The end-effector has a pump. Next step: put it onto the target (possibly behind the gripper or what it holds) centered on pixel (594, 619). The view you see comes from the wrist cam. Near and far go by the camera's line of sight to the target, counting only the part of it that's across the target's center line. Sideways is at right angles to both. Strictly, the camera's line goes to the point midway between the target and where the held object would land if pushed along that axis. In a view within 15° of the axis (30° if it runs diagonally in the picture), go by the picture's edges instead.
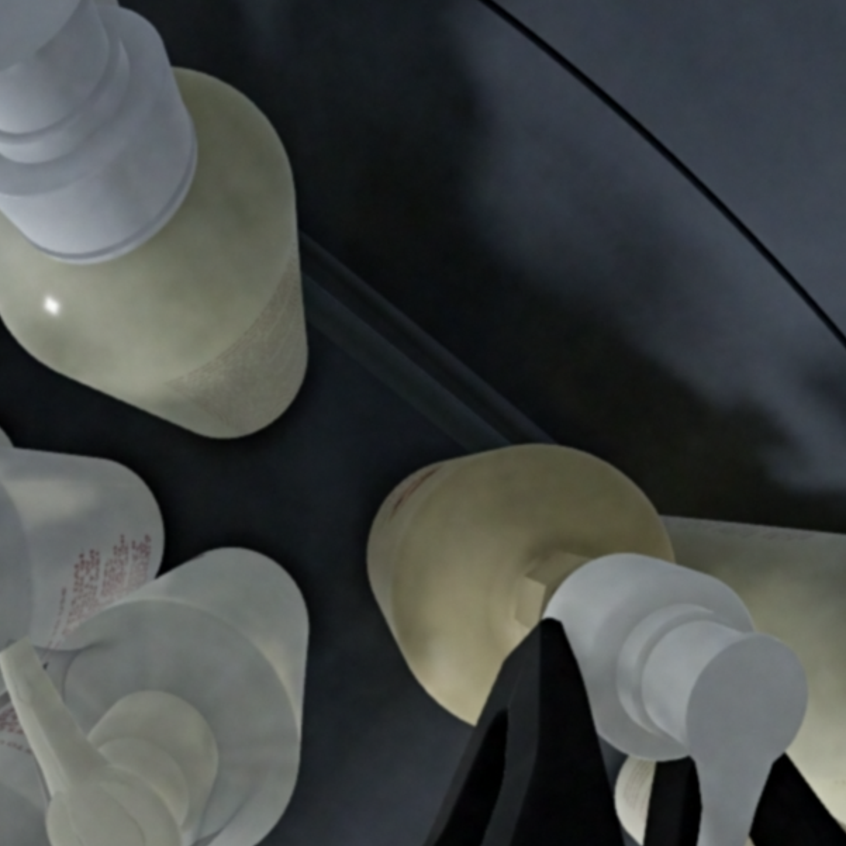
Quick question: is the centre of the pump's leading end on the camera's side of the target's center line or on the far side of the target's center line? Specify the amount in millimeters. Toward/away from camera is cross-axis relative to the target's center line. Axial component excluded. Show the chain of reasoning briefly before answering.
Leading end at [622, 640], target at [594, 619]
Gap along the axis ≈ 19.2 mm
Pushed straight on, it lands at [582, 620]
Its miss has a component of 10.1 px towards the camera
Scale that way ≈ 4.75 px/mm
Offset = 10.1 / 4.75 = 2.1 mm
So: 2.1 mm to the camera's side

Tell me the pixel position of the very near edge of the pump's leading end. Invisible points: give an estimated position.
[548, 604]

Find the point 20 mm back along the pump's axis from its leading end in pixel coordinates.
[676, 669]

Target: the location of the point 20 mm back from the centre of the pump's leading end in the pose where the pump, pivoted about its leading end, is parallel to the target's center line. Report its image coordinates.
[677, 667]
